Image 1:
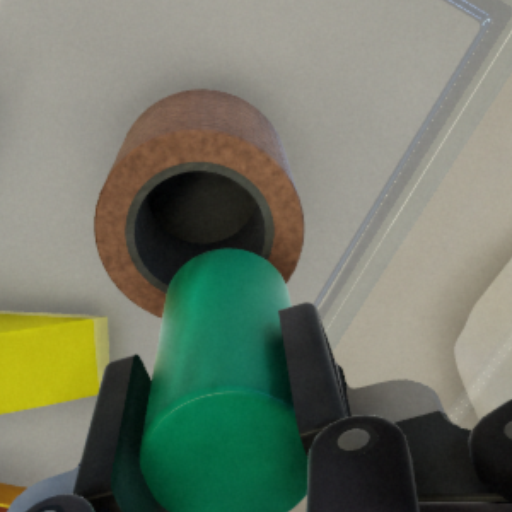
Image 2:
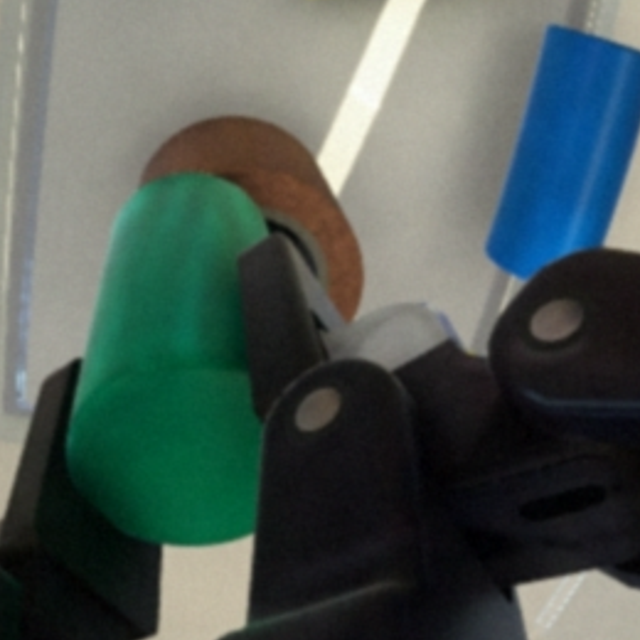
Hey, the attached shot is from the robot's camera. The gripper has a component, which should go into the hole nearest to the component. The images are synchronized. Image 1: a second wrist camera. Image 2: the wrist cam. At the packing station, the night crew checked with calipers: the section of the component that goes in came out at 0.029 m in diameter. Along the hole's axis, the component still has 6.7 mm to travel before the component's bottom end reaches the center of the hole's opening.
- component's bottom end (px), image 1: (227, 303)
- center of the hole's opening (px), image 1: (199, 235)
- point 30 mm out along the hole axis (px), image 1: (196, 293)
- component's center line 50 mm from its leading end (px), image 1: (229, 433)
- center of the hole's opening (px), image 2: (241, 288)
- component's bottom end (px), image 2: (189, 245)
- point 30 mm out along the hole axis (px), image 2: (251, 369)
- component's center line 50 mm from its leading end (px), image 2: (189, 408)
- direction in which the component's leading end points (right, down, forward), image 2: [-0.01, -0.37, 0.93]
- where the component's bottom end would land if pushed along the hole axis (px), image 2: (189, 231)
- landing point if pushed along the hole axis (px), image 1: (227, 290)
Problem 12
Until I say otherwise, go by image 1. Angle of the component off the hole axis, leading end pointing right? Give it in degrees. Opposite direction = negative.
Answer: 0.4
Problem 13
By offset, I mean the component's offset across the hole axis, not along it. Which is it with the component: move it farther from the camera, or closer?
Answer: Move it closer to the camera, 14 mm.
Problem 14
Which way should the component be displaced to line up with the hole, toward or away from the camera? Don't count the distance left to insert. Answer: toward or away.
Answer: toward
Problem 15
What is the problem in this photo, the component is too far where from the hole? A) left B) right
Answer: B
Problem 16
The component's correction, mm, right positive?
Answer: -7 mm
